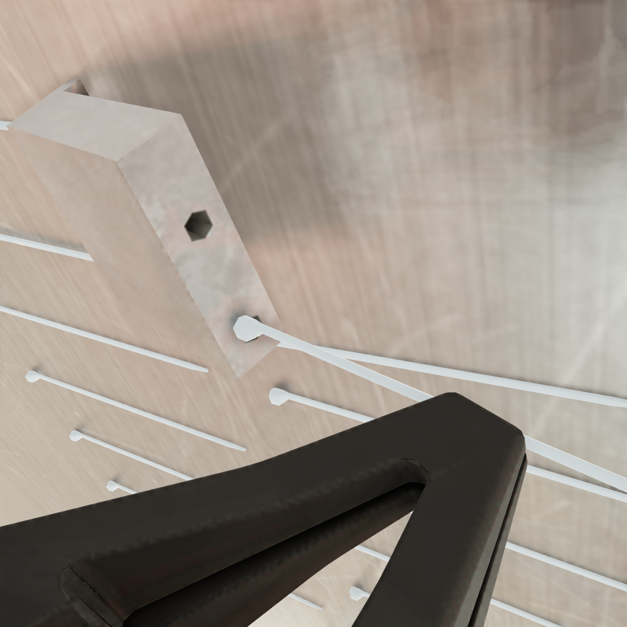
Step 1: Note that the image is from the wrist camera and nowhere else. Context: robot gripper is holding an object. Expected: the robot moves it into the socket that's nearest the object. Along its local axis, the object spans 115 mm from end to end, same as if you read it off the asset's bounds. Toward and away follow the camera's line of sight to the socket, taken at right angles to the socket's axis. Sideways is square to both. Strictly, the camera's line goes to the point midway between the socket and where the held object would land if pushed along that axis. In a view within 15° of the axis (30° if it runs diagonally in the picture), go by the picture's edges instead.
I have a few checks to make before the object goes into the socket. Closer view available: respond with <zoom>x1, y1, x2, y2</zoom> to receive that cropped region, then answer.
<zoom>190, 240, 360, 410</zoom>
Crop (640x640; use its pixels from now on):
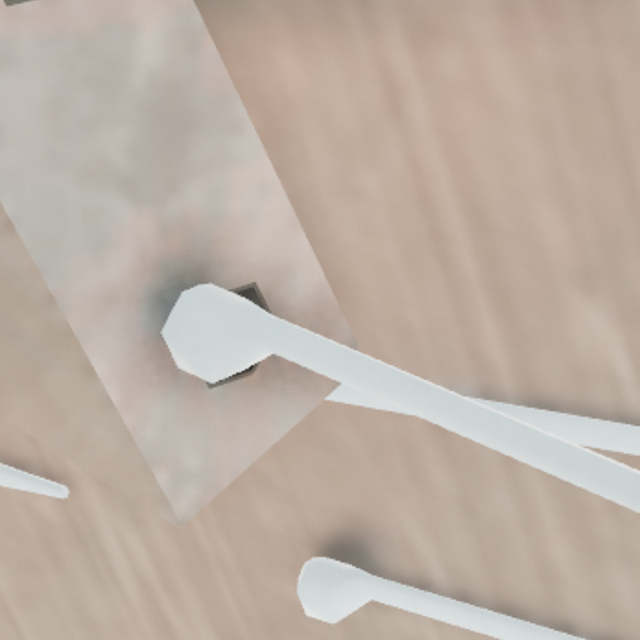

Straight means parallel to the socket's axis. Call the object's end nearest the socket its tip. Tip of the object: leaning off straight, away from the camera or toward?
Toward

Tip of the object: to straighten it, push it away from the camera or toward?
Away

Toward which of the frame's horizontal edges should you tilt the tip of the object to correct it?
Toward the top edge

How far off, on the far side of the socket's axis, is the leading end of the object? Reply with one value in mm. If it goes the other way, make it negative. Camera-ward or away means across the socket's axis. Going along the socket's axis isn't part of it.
-4.4

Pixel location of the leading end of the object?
[178, 318]

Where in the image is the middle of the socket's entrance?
[232, 335]

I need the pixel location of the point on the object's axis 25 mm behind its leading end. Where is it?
[540, 476]

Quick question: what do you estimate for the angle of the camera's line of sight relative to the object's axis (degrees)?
48°

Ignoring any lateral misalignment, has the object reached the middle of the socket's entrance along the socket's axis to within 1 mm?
Yes

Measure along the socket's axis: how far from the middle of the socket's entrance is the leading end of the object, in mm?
0.6 mm

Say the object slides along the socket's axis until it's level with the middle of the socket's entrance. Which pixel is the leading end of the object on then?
[172, 315]

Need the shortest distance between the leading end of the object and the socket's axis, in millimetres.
4.4 mm
